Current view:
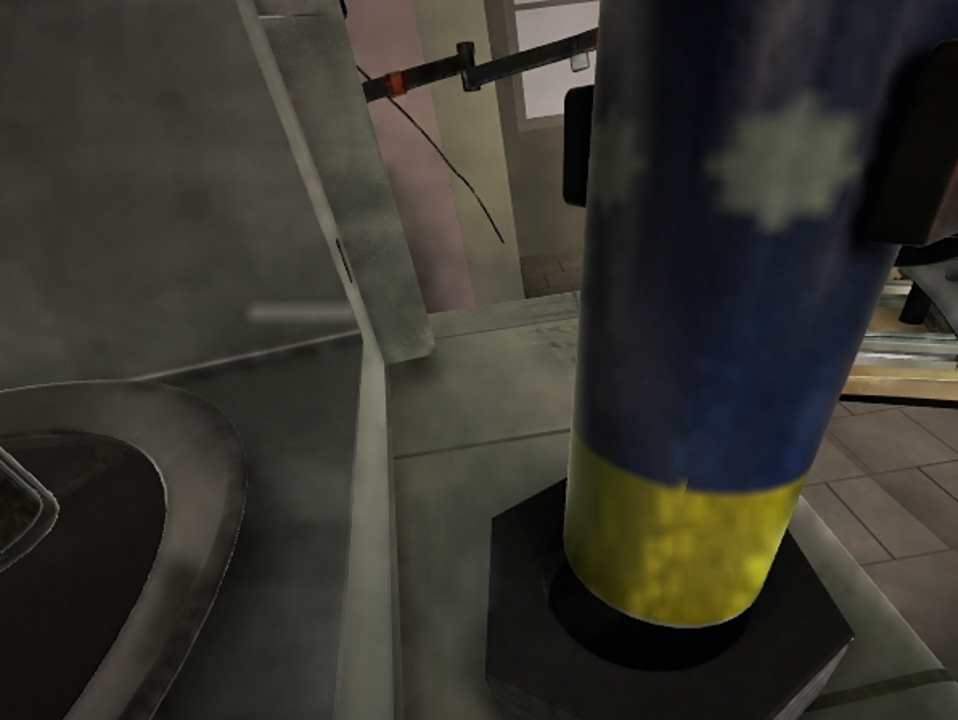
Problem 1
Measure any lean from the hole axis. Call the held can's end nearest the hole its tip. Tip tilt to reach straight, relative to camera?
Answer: 9° away from the camera.
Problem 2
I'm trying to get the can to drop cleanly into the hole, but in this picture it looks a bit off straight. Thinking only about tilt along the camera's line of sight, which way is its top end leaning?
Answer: Away from the camera
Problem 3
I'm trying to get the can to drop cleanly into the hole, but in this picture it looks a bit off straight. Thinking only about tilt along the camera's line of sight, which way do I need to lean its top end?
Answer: Toward the camera
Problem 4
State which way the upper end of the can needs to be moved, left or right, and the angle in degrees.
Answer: Left, 6 degrees
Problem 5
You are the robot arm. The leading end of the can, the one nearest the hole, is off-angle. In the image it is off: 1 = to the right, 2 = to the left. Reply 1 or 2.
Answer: 2
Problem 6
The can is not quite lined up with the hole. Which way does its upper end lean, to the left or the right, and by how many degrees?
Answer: To the right, 6°
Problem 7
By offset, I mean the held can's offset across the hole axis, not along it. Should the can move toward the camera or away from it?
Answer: toward
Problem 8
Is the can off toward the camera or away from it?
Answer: away
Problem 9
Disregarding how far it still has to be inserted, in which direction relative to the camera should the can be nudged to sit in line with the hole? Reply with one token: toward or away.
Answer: toward
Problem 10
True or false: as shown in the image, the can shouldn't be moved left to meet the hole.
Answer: False
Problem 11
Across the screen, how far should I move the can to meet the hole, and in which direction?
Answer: 4.1 mm to the left
